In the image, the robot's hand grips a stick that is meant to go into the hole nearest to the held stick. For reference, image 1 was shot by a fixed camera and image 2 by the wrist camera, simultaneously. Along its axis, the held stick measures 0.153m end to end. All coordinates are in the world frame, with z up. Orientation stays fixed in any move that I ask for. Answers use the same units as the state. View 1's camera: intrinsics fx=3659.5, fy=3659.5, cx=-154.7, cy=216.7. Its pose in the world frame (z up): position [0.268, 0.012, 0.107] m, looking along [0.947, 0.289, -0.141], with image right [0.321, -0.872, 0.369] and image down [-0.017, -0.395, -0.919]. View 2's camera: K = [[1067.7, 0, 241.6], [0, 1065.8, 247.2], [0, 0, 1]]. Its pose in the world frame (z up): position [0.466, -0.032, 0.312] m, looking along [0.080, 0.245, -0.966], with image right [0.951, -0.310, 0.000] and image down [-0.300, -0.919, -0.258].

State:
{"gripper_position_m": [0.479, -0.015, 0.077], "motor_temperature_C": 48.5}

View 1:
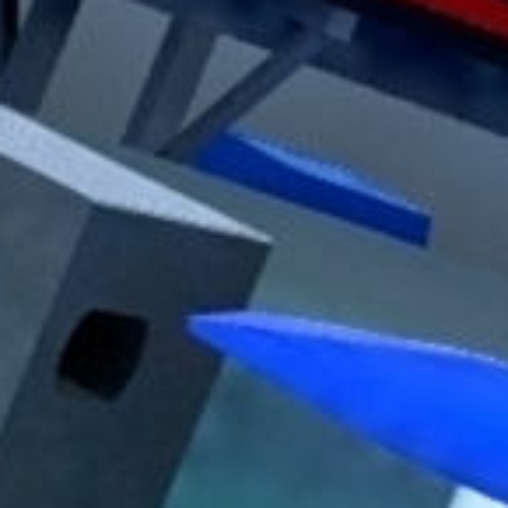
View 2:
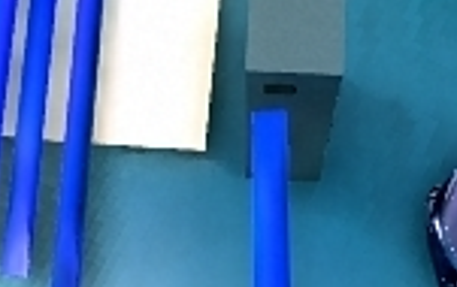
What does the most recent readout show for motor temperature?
48.5 C

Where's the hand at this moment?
[0.479, -0.015, 0.077]
